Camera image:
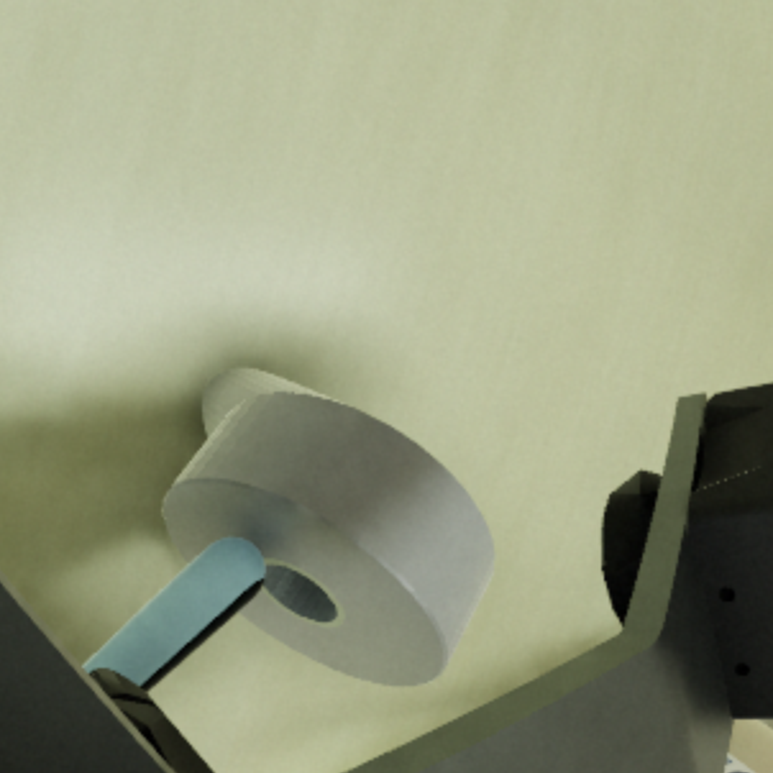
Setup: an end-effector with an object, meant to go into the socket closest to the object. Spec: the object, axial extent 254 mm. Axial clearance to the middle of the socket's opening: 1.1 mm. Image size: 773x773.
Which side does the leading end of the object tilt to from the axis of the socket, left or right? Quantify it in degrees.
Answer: Right, 13°

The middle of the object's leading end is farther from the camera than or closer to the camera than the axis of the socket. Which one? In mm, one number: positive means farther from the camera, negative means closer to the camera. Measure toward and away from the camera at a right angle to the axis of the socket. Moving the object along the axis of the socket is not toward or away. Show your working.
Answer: Leading end at [254, 550], socket at [297, 594]
Gap along the axis ≈ 1.1 mm
Pushed straight in, it lands at [257, 545]
Its miss has a component of 18.2 px closer to the camera
Scale that way ≈ 1.89 px/mm
Offset = 18.2 / 1.89 = 9.6 mm
Answer: -9.6

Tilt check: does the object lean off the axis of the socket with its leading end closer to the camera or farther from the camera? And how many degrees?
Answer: Farther, 2°

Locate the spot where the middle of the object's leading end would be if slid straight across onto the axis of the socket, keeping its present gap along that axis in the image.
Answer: [294, 598]
